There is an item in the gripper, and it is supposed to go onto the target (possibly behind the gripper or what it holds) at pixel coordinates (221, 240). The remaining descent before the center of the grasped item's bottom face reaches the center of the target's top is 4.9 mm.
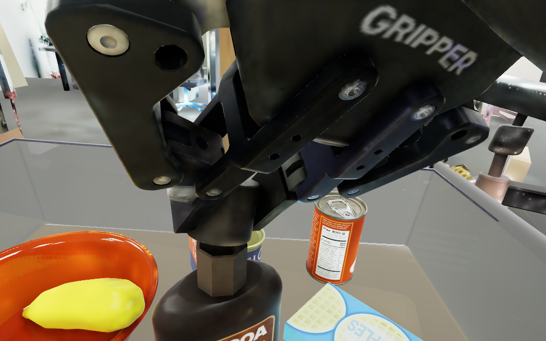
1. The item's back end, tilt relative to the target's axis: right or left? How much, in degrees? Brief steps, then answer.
Lower end at (218, 233)
10 mm back along its center line: (222, 213)
If it were straight, that would be at (218, 215)
The difference has a component of 3.6 px right
At about 2.22 px/mm, that's 3.6 / 2.22 = 1.6 mm
Its back end leans asin(1.6 / 10) = 9° that way, so its lower end points left
Final answer: 9° right
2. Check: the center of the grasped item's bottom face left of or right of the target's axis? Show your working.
Lower end at (218, 233), target at (221, 240)
Gap along the axis ≈ 4.9 mm
Pushed straight on, it lands at (218, 242)
Its miss has a component of 2.8 px left
Scale that way ≈ 2.14 px/mm
Offset = 2.8 / 2.14 = 1.3 mm
Final answer: Left
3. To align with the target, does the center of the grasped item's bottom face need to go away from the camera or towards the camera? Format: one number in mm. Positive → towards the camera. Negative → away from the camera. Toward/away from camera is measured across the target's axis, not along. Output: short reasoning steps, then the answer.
Lower end at (218, 233), target at (221, 240)
Gap along the axis ≈ 4.9 mm
Pushed straight on, it lands at (218, 242)
Its miss has a component of 1.5 px towards the camera
Scale that way ≈ 1.32 px/mm
Offset = 1.5 / 1.32 = 1.1 mm
Final answer: -1.1
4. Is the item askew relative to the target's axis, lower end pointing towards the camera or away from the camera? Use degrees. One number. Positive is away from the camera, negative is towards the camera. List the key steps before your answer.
If it were straight, the item would be seen about 54° from end-on
It's seen about 71° from end-on
Its back end leans 71 - 54 = 17° away from the camera, so its lower end points towards the camera
Final answer: -17
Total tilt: 19°
